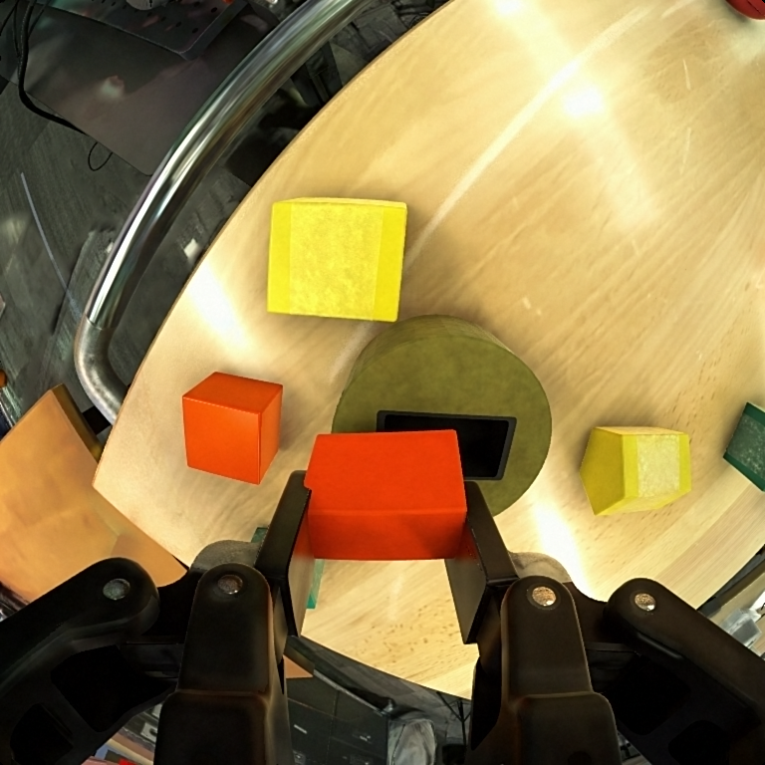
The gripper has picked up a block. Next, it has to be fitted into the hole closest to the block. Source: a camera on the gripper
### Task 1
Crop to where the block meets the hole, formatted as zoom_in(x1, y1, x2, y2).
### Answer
zoom_in(180, 320, 580, 720)
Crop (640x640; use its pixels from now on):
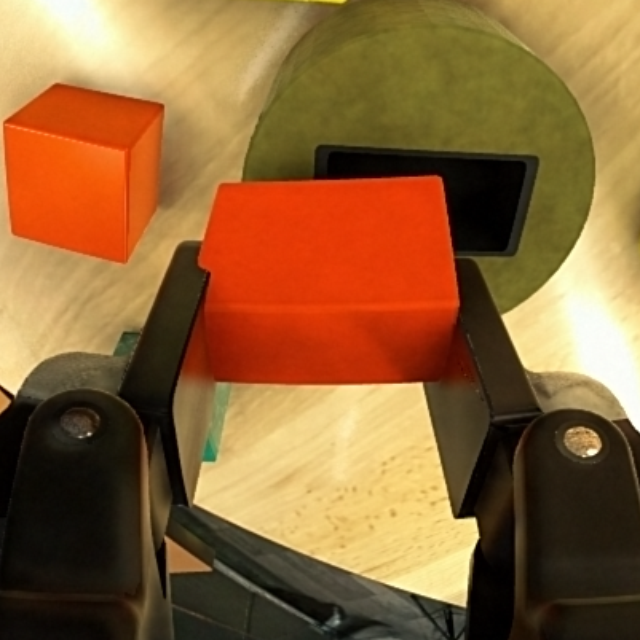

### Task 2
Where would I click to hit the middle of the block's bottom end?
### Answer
[332, 215]

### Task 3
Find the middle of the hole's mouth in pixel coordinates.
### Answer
[424, 205]

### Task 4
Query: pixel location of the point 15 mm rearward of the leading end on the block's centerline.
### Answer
[329, 285]

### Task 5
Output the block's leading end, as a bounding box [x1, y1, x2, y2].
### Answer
[217, 172, 441, 250]

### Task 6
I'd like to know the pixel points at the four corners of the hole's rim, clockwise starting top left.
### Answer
[327, 151], [527, 161], [508, 251], [322, 244]

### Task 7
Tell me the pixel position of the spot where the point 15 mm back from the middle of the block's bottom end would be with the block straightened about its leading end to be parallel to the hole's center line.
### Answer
[329, 265]

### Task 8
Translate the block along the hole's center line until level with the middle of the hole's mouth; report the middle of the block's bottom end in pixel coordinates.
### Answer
[333, 184]

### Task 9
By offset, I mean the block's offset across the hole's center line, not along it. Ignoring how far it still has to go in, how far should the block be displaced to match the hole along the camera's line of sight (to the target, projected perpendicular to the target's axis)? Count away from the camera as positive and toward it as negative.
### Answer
+6.6 mm

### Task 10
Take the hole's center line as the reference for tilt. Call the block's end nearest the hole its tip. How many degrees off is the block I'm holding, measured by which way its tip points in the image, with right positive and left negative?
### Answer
3°

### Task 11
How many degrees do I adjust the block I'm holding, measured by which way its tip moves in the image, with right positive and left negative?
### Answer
-3°

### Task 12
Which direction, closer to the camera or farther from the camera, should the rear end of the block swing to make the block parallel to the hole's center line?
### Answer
closer

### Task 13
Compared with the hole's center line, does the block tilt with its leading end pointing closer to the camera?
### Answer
yes

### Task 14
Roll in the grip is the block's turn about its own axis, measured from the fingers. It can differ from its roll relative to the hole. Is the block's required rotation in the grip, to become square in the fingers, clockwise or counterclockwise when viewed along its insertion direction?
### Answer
Clockwise

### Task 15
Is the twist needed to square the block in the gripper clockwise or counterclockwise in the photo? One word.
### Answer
clockwise

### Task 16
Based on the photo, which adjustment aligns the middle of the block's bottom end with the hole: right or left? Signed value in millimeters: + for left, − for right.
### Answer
-16.9

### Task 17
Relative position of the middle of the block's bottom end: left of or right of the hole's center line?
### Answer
left

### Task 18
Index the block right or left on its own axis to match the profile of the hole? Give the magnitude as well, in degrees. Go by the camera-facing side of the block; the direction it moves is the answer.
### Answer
7° right
